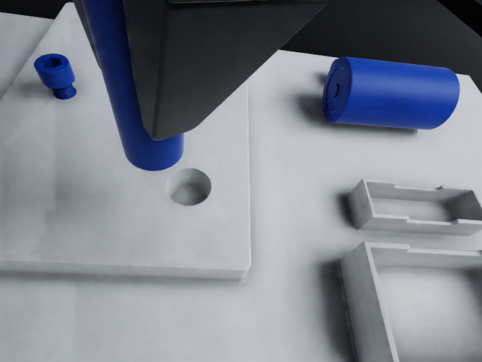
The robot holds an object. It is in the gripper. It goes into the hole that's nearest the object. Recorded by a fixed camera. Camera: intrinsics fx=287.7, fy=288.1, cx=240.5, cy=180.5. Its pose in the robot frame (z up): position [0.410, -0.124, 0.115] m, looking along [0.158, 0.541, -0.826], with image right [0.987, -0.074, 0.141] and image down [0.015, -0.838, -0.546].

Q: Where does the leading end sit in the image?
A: (154, 147)
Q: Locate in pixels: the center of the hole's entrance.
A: (188, 185)
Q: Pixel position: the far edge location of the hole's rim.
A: (186, 167)
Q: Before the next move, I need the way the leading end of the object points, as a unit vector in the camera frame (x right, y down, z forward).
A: [-0.18, 0.50, 0.85]
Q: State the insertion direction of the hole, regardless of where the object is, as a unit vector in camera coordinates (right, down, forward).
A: [-0.14, 0.55, 0.83]
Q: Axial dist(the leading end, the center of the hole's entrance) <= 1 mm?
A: no
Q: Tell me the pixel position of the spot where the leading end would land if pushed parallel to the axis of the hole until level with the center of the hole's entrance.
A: (163, 200)
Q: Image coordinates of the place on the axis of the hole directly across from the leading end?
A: (188, 132)
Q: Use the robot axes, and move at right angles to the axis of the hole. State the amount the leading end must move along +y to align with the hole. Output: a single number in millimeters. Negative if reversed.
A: 6.3
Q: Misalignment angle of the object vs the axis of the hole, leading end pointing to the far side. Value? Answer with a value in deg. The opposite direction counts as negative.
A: 3
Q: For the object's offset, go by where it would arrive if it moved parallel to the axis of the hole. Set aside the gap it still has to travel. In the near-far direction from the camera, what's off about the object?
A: It's too near the camera.
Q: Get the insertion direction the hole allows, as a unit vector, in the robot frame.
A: [0.00, 0.00, -1.00]
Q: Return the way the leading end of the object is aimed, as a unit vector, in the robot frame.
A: [-0.03, 0.05, -1.00]
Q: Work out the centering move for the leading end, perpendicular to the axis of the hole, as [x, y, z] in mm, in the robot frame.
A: [9.0, 6.3, 0.0]
